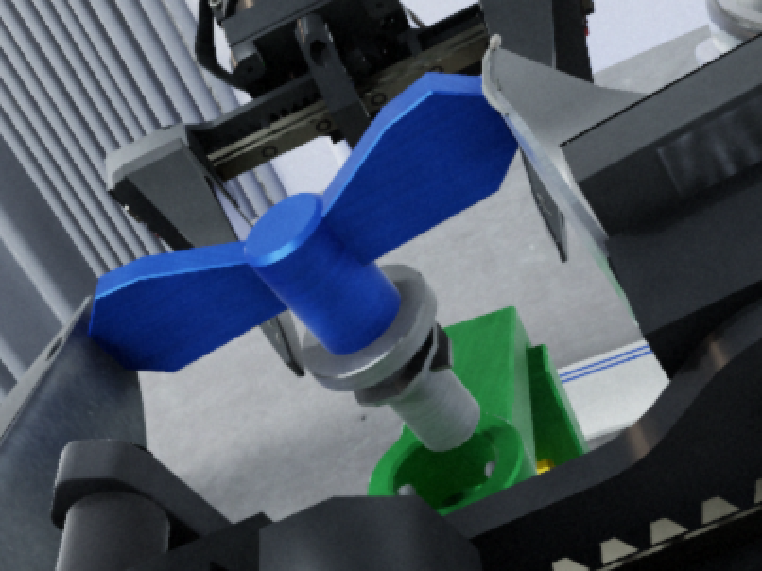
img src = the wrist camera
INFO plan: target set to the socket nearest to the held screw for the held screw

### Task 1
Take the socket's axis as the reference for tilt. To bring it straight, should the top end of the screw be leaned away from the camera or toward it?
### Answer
Lean it 5 degrees away from the camera.
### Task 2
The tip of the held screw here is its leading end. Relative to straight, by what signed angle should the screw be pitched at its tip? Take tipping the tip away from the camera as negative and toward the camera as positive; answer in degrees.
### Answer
+5°
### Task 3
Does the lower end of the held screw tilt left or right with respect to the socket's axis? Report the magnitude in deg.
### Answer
Right, 11 degrees
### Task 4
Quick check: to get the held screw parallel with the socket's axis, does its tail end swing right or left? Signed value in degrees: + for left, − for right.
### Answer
-11
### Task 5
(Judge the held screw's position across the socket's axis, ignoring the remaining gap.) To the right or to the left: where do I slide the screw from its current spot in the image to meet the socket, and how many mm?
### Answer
To the left, 5.2 mm
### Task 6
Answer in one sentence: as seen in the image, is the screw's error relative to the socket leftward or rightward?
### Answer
Its error is rightward.
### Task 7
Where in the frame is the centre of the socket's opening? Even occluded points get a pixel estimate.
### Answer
(441, 467)
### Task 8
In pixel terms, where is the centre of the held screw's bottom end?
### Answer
(454, 428)
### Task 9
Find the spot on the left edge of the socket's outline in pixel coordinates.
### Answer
(391, 492)
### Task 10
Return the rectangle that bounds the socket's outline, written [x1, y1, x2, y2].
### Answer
[390, 428, 494, 509]
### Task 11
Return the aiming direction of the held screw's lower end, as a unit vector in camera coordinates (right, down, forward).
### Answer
[0.56, 0.62, 0.55]
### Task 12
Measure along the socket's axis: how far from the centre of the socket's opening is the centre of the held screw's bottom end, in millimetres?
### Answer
5.5 mm
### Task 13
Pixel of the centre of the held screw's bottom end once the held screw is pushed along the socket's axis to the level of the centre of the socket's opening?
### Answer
(465, 450)
